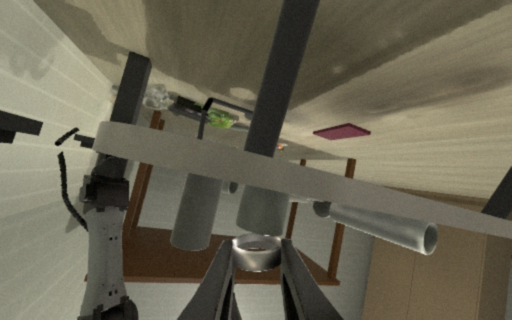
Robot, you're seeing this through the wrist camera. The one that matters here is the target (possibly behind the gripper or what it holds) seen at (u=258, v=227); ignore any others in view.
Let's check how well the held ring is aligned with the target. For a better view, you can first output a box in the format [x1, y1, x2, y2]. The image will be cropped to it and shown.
[210, 190, 310, 290]
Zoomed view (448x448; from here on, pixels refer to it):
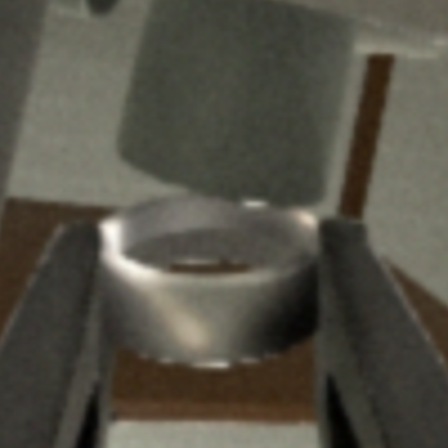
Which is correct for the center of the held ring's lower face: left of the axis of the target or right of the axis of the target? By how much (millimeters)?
right, 0.4 mm
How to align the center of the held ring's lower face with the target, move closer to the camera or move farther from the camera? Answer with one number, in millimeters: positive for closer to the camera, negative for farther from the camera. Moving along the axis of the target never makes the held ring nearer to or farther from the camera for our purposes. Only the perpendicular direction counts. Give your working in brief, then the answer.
Leading end at (209, 231), target at (219, 168)
Gap along the axis ≈ 5.1 mm
Pushed straight on, it lands at (219, 185)
Its miss has a component of 16.3 px closer to the camera
Scale that way ≈ 2.2 px/mm
Offset = 16.3 / 2.2 = 7.4 mm
Answer: -7.4
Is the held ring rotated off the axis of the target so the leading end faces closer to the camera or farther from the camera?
closer
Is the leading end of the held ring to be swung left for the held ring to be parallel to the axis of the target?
no
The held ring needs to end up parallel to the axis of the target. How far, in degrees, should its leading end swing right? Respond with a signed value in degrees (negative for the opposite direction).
13
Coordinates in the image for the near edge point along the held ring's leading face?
(200, 284)
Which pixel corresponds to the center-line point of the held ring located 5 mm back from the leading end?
(209, 276)
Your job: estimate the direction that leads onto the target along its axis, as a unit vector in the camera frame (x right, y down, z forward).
[0.22, -0.97, 0.09]
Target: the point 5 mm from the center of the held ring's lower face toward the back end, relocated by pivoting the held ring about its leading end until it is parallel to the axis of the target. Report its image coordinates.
(199, 277)
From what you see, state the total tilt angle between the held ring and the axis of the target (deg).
13°
